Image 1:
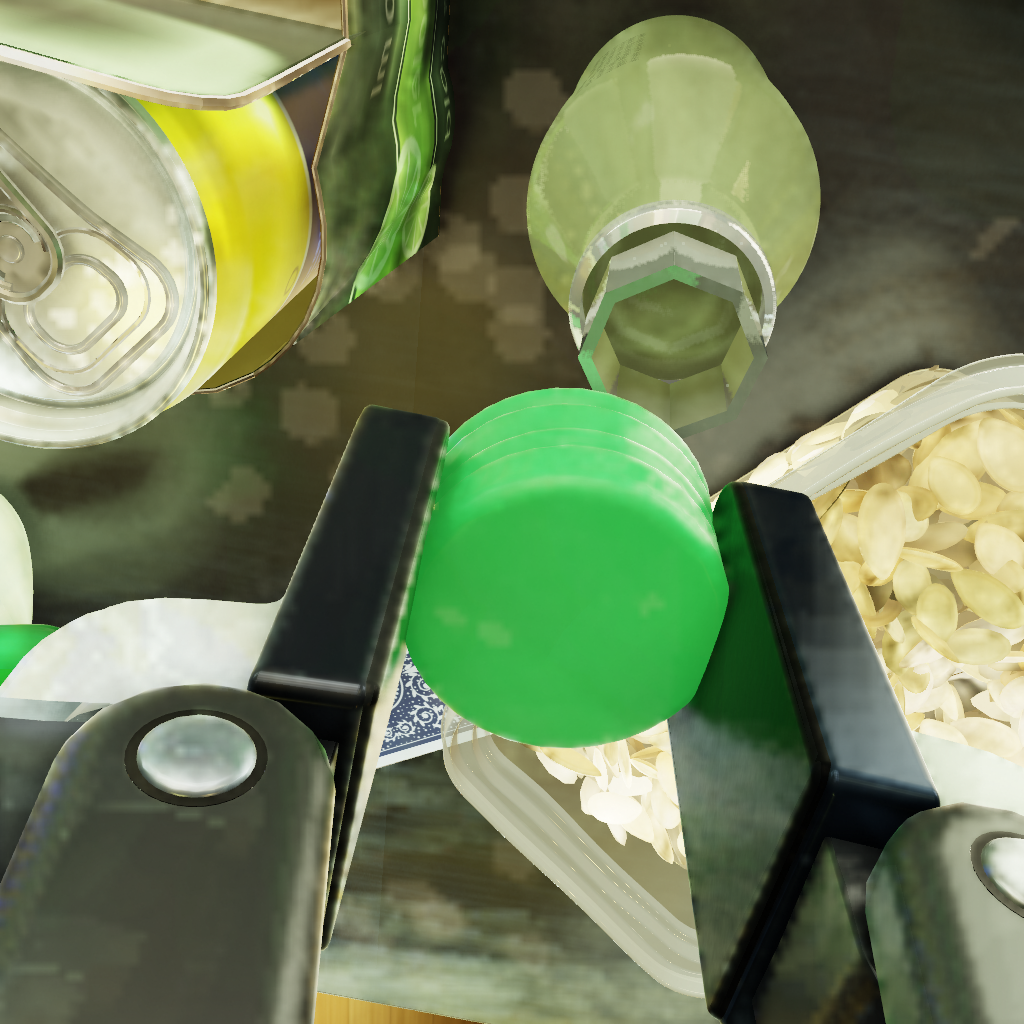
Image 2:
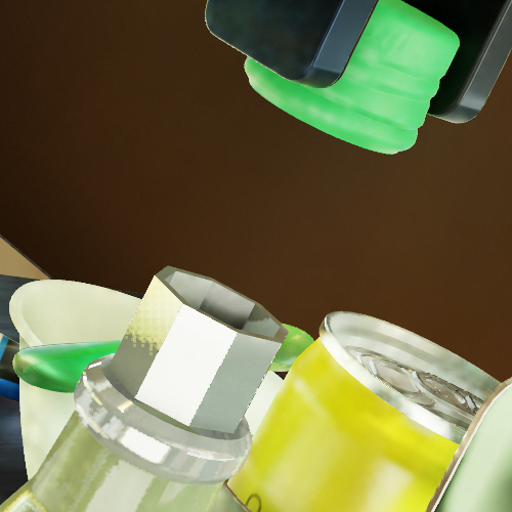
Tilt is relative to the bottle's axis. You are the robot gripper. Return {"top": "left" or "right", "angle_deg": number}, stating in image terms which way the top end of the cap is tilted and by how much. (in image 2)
{"top": "left", "angle_deg": 3}
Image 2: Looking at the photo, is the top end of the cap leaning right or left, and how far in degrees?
Left, 3°
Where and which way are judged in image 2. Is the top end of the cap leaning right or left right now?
Left
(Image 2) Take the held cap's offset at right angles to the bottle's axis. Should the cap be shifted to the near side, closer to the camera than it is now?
Yes
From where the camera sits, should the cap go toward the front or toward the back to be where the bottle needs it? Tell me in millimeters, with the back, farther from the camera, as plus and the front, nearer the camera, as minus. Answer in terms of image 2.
-11 mm
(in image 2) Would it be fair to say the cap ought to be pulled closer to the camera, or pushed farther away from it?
pulled
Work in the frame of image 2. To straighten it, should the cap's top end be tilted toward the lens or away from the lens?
Away from the lens, 4 degrees.
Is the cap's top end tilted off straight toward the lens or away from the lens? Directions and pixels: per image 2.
Toward the lens, 4 degrees.
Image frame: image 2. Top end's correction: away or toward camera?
away
